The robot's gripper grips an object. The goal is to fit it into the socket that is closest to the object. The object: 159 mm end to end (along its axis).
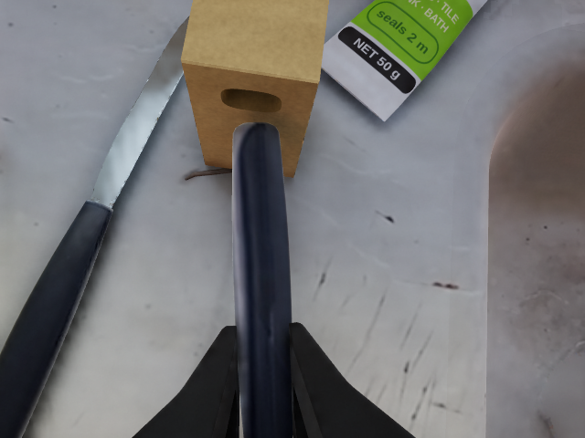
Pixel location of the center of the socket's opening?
(251, 101)

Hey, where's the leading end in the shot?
(255, 124)

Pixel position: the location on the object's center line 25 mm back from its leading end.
(259, 214)

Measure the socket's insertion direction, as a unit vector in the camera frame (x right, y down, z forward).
[0.12, -0.96, 0.26]

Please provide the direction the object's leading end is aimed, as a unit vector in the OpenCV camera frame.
[-0.05, -0.97, 0.24]

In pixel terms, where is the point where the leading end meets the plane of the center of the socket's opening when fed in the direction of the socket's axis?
(257, 110)

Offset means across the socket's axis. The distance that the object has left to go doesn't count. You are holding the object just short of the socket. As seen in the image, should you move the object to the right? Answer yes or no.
No

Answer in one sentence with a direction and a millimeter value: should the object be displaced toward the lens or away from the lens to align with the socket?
It should be displaced 4.4 mm toward the lens.

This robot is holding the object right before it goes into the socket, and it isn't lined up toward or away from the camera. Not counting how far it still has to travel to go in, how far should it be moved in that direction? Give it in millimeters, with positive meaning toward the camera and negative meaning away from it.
+4.4 mm
